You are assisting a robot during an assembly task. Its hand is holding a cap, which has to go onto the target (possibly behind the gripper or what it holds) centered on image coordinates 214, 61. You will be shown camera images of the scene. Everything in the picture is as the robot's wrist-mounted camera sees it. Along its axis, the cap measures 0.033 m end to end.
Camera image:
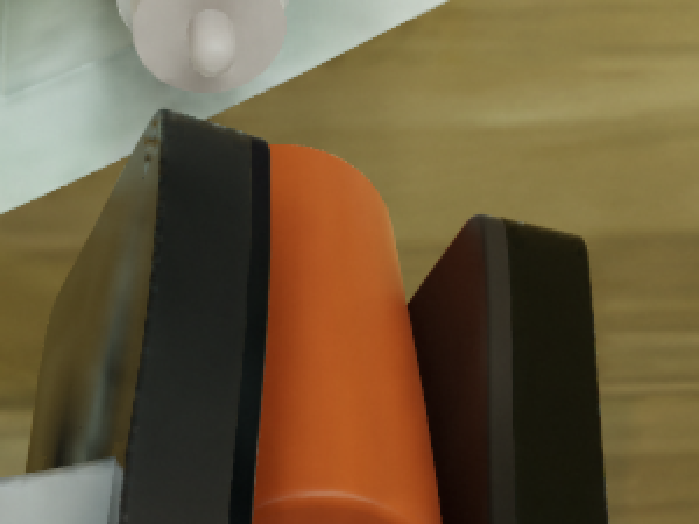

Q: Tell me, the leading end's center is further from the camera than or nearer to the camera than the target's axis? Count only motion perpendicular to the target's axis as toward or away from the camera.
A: further

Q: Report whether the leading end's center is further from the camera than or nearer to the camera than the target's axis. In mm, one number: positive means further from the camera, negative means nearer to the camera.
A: +3

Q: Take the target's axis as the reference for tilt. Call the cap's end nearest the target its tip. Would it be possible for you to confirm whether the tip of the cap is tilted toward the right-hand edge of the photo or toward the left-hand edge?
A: It is tilted toward the right-hand edge.

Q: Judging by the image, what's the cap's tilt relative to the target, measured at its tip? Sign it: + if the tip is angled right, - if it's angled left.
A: 2°

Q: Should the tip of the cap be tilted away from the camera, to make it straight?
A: Yes

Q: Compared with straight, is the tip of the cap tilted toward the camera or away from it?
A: The tip is tilted 6° toward the camera.

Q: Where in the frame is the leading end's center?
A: x=273, y=242

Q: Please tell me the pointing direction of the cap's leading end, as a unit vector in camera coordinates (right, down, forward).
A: [-0.07, -0.46, 0.88]

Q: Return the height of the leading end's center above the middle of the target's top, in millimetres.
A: 24 mm

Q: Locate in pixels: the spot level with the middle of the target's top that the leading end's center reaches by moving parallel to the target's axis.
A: x=246, y=91

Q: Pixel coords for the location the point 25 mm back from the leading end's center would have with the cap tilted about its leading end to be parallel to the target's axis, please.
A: x=314, y=461

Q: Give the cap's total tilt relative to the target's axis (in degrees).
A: 6°
